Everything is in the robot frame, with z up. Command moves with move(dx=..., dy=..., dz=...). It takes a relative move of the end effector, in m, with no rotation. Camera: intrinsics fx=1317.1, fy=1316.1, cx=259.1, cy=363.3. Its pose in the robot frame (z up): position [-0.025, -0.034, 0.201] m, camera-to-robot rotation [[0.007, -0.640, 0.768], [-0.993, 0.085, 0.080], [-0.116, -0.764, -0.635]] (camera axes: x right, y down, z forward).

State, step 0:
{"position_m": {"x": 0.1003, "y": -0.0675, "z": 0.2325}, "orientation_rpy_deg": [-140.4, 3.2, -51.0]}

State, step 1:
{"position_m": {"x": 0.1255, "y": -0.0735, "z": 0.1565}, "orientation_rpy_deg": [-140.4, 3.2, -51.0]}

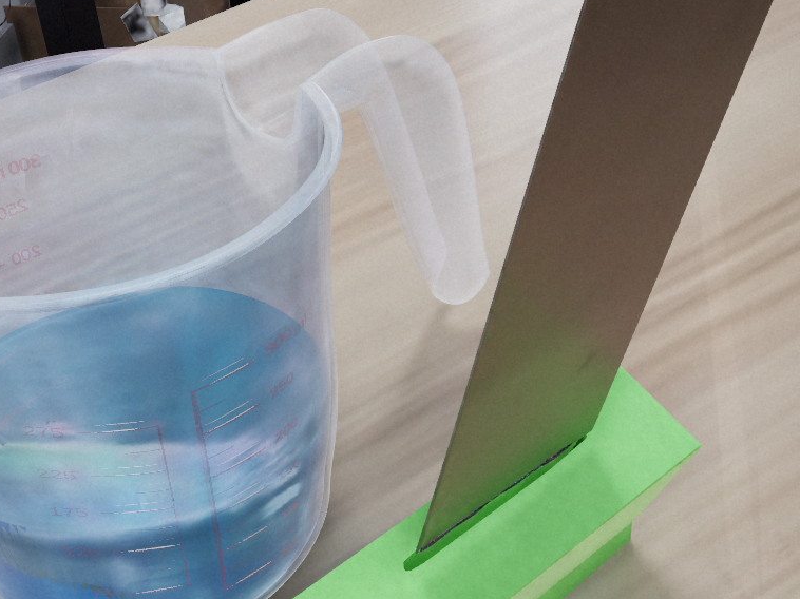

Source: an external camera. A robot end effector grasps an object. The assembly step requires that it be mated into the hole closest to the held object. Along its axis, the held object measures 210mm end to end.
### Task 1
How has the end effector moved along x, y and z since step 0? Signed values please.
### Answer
{"x": 0.0252, "y": -0.0060, "z": -0.0760}

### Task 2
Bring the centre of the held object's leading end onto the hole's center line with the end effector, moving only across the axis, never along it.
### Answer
move(dx=0.0001, dy=0.0003, dz=0.0001)
